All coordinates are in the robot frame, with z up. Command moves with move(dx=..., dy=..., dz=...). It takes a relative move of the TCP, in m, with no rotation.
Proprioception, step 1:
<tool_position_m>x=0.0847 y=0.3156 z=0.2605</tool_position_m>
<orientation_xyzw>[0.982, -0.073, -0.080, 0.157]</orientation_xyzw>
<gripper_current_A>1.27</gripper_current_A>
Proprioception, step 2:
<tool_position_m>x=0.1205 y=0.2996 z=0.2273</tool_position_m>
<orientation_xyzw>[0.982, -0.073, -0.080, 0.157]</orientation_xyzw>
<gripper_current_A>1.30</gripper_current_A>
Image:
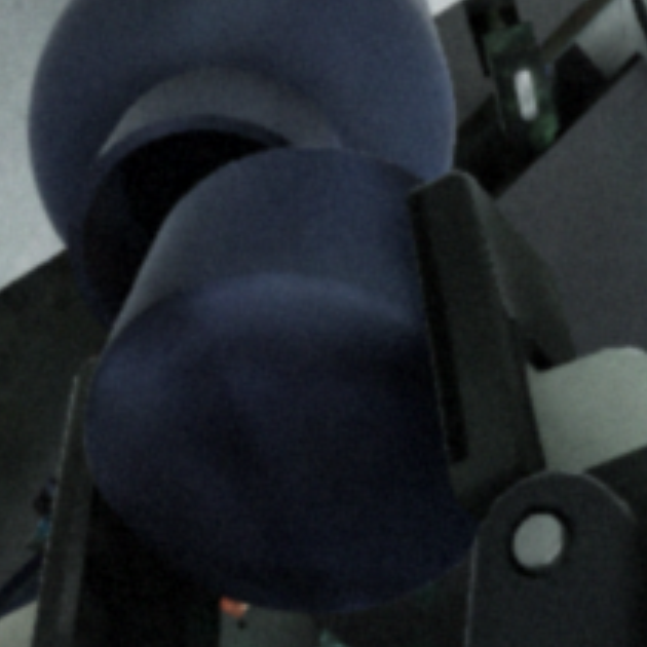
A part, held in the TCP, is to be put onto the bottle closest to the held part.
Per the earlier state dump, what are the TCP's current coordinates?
x=0.1205 y=0.2996 z=0.2273
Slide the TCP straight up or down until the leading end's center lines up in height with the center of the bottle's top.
move(dx=0.0000, dy=0.0000, dz=-0.0095)
